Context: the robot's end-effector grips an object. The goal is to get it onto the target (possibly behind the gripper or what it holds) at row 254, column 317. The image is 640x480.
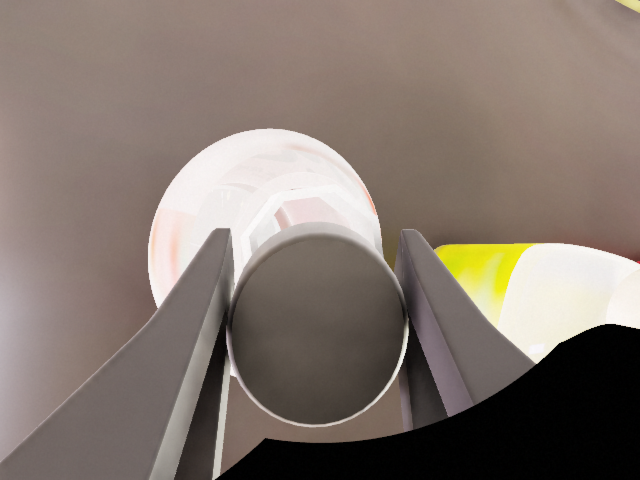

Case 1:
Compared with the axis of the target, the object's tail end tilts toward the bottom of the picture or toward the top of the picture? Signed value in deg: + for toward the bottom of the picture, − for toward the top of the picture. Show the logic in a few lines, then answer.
Leading end at [315, 311]
10 mm back along its center line: [316, 325]
If it were straight, that would be at [328, 316]
The difference has a component of 8.4 px toward the bottom of the picture
At about 5.94 px/mm, that's 8.4 / 5.94 = 1.4 mm
Its tail end leans asin(1.4 / 10) = 8° that way, so its leading end points toward the top of the picture
Answer: 8

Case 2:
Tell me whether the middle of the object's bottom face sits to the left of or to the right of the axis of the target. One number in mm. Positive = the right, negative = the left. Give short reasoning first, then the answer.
Leading end at [315, 311], target at [317, 254]
Gap along the axis ≈ 5.1 mm
Pushed straight on, it lands at [308, 308]
Its miss has a component of 9.1 px to the left
Scale that way ≈ 5.13 px/mm
Offset = 9.1 / 5.13 = 1.8 mm
Answer: -1.8

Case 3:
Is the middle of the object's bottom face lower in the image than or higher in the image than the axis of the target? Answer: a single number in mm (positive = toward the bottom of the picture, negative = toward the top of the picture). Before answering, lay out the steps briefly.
Leading end at [315, 311], target at [317, 254]
Gap along the axis ≈ 5.1 mm
Pushed straight on, it lands at [308, 308]
Its miss has a component of 54.3 px toward the bottom of the picture
Scale that way ≈ 5.26 px/mm
Offset = 54.3 / 5.26 = 10.3 mm
Answer: 10.3

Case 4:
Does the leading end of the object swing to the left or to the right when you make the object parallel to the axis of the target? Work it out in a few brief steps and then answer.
Leading end at [315, 311]
10 mm back along its center line: [316, 325]
If it were straight, that would be at [328, 316]
The difference has a component of 11.2 px to the left
At about 5.77 px/mm, that's 11.2 / 5.77 = 1.9 mm
Its tail end leans asin(1.9 / 10) = 11° that way, so its leading end points to the right
Answer: Left

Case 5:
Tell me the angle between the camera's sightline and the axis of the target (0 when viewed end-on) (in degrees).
13°

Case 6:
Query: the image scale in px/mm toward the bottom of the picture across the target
5.3

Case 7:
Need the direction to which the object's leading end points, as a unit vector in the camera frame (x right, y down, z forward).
[-0.04, -0.13, 0.99]

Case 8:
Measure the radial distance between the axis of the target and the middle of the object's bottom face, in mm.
10.5 mm
